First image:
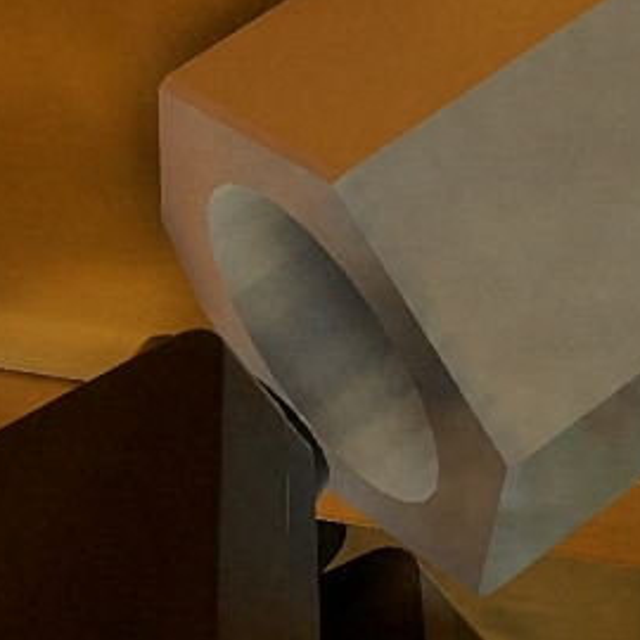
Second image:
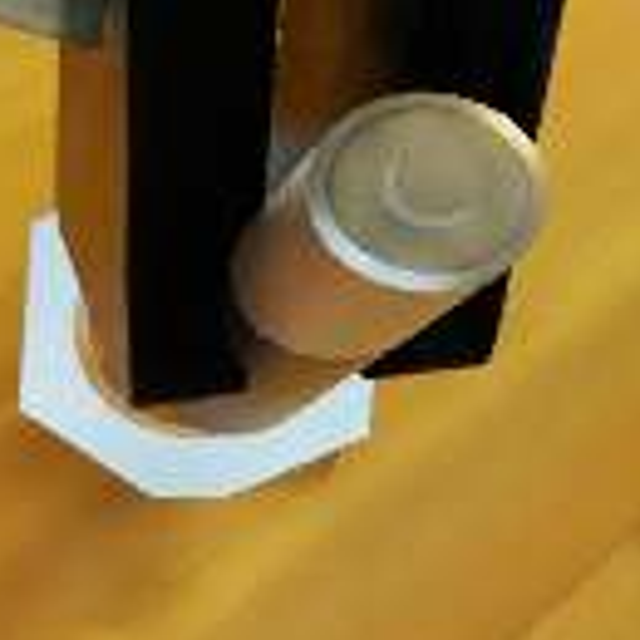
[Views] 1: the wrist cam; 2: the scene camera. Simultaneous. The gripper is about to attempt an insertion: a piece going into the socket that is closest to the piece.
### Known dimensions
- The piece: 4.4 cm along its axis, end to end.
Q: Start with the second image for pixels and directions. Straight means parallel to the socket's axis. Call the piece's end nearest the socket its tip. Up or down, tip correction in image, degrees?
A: Up 15°
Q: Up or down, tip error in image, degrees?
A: Down 15°
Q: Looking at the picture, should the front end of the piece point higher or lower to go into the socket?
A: higher
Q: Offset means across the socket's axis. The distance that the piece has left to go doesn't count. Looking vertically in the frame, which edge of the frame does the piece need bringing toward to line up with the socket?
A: The top edge
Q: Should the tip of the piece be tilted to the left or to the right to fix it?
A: The tip should be tilted to the right.
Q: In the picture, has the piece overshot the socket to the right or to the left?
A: It has overshot to the right.
